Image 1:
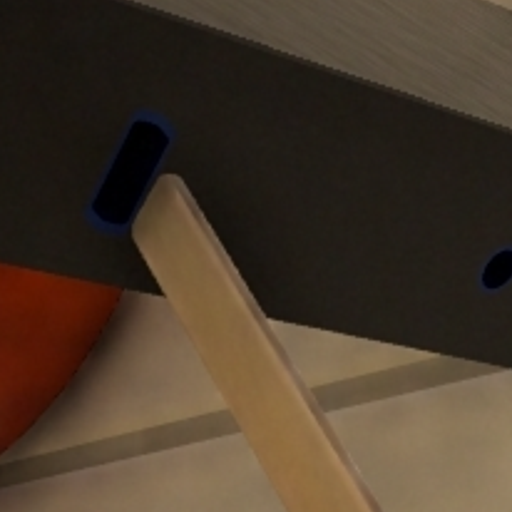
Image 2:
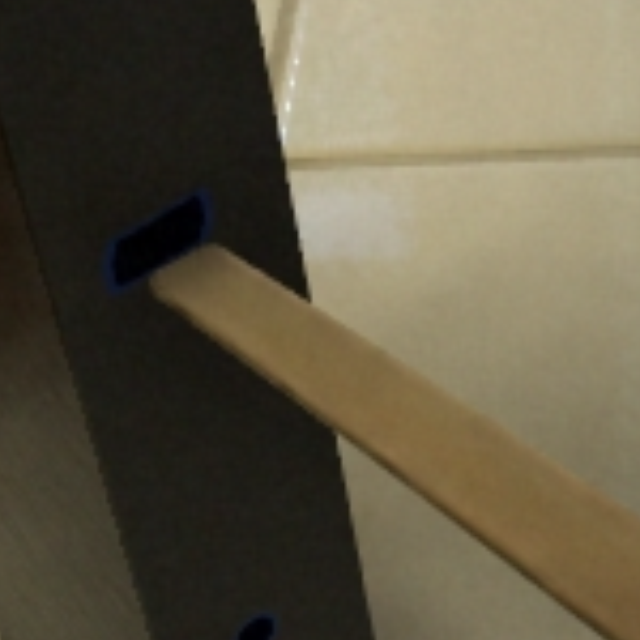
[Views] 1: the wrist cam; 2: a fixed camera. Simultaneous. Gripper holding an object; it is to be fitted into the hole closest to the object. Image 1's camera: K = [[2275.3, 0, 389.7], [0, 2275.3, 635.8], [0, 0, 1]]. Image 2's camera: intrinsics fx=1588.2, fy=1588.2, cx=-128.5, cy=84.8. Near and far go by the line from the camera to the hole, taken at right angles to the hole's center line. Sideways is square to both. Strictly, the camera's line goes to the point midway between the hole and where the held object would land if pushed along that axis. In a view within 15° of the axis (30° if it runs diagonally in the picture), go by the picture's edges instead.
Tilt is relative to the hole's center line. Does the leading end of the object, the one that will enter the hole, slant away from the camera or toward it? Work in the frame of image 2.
away
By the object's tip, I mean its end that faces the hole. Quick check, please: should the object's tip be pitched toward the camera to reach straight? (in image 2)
Yes
